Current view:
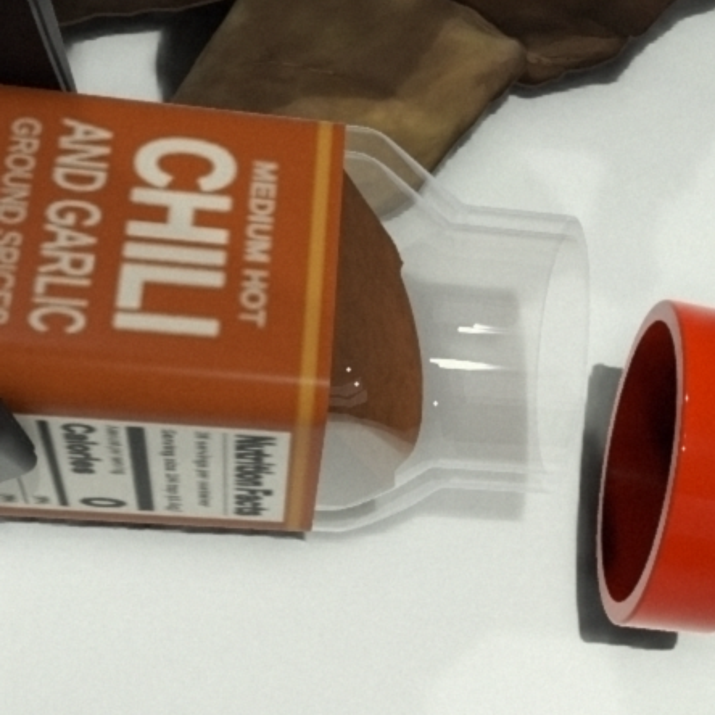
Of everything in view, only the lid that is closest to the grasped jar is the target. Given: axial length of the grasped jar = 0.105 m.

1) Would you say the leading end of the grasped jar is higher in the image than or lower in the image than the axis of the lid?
higher
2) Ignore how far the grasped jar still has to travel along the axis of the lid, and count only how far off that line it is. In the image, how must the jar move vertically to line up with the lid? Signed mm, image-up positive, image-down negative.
-12.4 mm
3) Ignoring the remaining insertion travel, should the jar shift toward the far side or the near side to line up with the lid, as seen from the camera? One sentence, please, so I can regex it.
It should shift toward the near side.
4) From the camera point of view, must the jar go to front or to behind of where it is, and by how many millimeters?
To front, 5.6 mm
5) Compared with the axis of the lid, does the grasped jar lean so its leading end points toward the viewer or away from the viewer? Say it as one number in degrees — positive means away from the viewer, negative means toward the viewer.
+1.3
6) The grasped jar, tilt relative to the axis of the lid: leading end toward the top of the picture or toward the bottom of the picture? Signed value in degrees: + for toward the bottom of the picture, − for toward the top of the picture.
-4.5
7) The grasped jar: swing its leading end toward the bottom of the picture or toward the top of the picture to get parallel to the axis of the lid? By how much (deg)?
4.5 degrees down
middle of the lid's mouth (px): [637, 460]
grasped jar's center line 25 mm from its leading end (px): [375, 339]
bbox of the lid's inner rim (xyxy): [604, 321, 677, 602]
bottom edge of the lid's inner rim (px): [615, 603]
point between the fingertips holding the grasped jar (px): [37, 291]
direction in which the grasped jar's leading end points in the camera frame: [0.97, 0.07, 0.22]
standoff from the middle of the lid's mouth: 11.5 mm
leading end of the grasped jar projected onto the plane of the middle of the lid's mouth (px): [643, 368]
